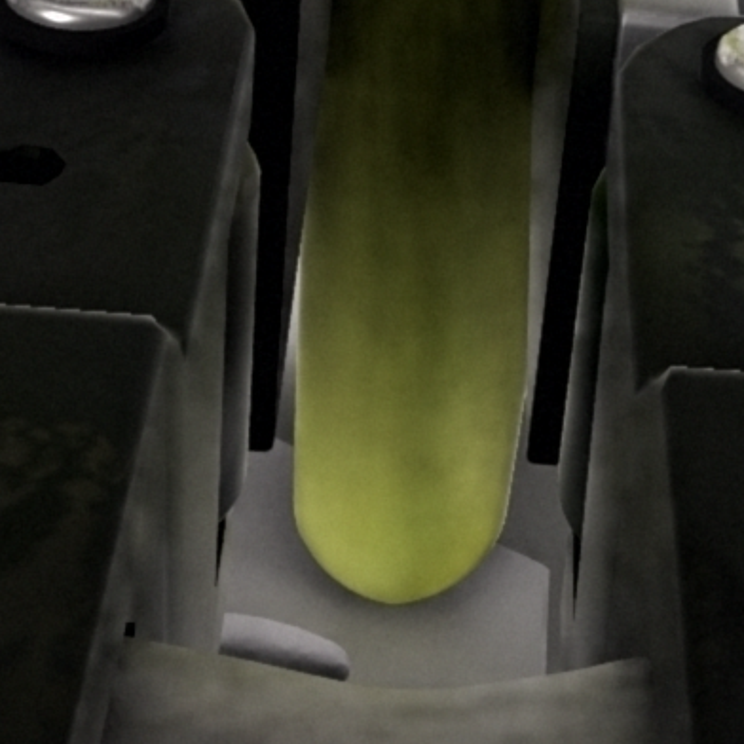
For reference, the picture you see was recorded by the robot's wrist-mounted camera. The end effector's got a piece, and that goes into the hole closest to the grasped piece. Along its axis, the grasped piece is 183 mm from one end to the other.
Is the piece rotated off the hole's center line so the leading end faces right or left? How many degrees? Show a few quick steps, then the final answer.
Leading end at (395, 567)
30 mm back along its center line: (428, 160)
If it were straight, that would be at (431, 156)
The difference has a component of 3.8 px left
At about 17.97 px/mm, that's 3.8 / 17.97 = 0.2 mm
Its back end leans asin(0.2 / 30) = 0° that way
Answer: 0°
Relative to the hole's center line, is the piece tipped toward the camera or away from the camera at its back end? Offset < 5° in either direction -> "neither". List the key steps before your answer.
If it were straight, the piece would be seen about 49° from end-on
It's seen about 48° from end-on
Its back end leans 49 - 48 = 1° toward the camera, so its leading end points away from the camera
Answer: neither
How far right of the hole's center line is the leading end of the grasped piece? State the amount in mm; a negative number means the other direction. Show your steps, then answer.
Leading end at (395, 567), hole at (217, 660)
Gap along the axis ≈ 0.9 mm
Pushed straight in, it lands at (394, 578)
Its miss has a component of 170.1 px right
Scale that way ≈ 16.69 px/mm
Offset = 170.1 / 16.69 = 10.2 mm
Answer: +10.2
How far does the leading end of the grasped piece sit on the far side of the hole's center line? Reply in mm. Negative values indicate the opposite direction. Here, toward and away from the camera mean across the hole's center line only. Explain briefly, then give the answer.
Leading end at (395, 567), hole at (217, 660)
Gap along the axis ≈ 0.9 mm
Pushed straight in, it lands at (394, 578)
Its miss has a component of 88.9 px away from the camera
Scale that way ≈ 11.3 px/mm
Offset = 88.9 / 11.3 = 7.9 mm
Answer: +7.9
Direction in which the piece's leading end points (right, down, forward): [-0.12, 0.85, 0.51]
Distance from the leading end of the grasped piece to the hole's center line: 12.9 mm
